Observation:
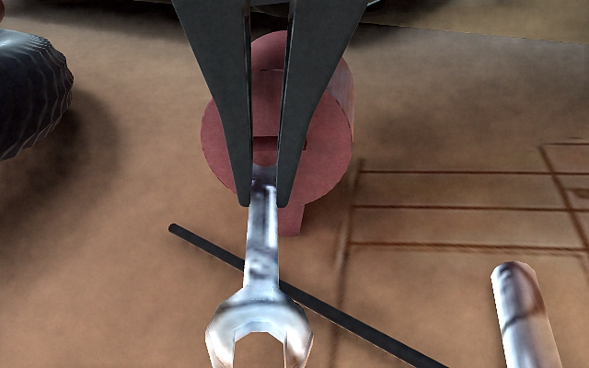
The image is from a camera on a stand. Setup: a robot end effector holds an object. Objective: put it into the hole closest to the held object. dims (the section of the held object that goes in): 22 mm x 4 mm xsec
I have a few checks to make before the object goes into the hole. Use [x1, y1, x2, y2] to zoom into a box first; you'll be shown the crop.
[160, 120, 330, 290]
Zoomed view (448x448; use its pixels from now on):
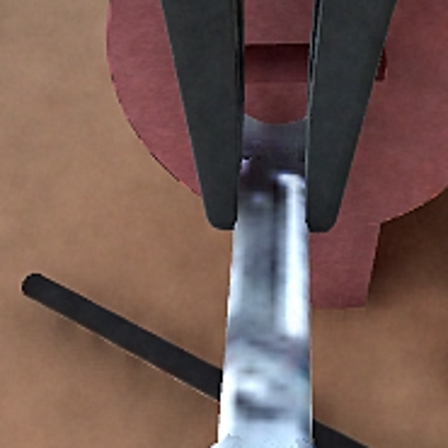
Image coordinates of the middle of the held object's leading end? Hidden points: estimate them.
(275, 90)
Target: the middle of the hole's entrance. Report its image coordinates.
(303, 63)
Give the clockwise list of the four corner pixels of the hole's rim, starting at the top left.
(218, 45), (384, 41), (387, 81), (224, 84)
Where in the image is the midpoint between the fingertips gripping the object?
(271, 217)
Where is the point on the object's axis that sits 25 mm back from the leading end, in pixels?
(273, 168)
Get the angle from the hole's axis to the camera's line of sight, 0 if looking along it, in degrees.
27.4
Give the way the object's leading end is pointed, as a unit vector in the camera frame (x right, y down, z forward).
[-0.04, -0.46, 0.89]
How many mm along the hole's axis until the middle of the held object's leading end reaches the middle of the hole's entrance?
2.1 mm
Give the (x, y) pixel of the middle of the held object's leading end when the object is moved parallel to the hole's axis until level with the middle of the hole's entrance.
(277, 83)
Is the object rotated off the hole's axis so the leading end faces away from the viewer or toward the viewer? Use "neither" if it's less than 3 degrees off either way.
away
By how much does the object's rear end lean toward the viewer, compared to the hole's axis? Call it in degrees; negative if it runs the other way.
5.5
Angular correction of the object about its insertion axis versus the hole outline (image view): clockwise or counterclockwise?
counterclockwise
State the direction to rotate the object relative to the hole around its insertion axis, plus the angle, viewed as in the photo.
counterclockwise, 8.4°
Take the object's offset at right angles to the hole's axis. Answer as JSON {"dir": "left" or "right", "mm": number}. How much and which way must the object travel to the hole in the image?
{"dir": "right", "mm": 2.6}
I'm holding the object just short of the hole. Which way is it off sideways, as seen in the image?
Left.
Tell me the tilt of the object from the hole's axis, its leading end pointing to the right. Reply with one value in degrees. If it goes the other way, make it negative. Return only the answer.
-7.0
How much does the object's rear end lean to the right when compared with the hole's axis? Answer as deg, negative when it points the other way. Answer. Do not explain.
7.0
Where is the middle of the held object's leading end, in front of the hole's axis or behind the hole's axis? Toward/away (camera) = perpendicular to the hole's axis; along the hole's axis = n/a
behind
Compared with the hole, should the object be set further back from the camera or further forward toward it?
Further forward
